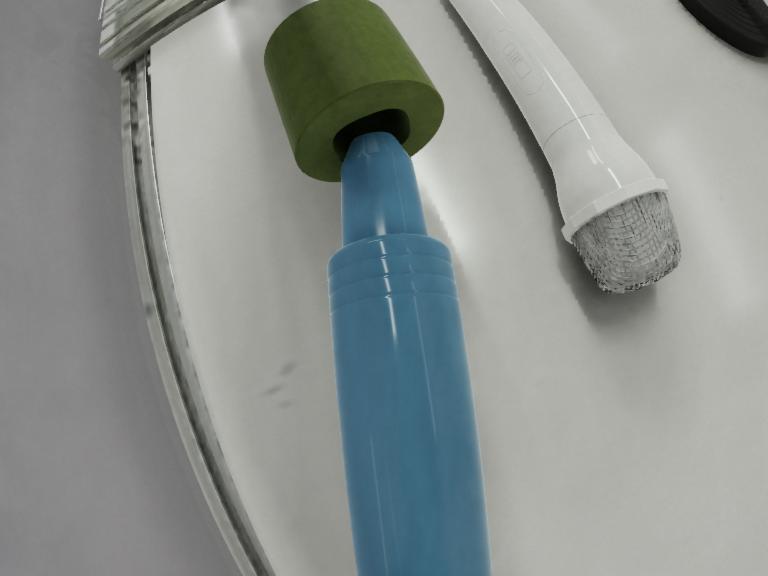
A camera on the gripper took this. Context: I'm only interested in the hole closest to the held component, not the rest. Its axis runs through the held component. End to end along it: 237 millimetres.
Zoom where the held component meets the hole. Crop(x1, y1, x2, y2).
crop(250, 20, 650, 420)
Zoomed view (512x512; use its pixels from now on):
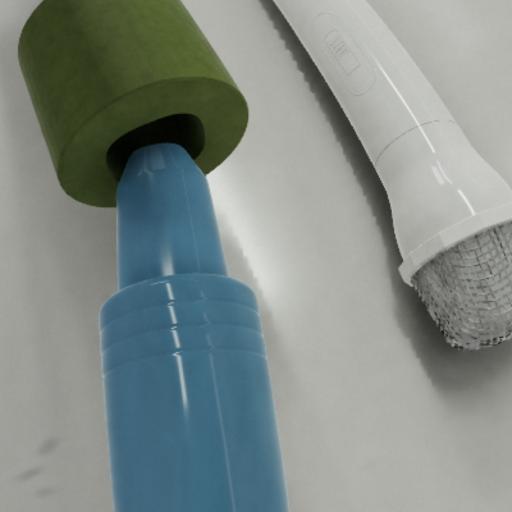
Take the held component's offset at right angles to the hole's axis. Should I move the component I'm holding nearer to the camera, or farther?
I should move it nearer.
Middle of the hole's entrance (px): (157, 151)
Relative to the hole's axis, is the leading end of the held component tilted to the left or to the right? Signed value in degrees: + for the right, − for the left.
+14
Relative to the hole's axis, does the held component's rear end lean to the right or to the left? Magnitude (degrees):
Left, 14°
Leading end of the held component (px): (160, 164)
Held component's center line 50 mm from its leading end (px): (185, 374)
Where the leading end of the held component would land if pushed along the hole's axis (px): (156, 157)
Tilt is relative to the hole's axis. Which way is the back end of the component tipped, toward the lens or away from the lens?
Toward the lens
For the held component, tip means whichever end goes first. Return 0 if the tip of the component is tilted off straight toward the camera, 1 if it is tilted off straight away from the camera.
1
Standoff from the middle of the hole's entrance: 2.1 mm
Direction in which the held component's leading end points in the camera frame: [-0.11, -0.96, 0.28]
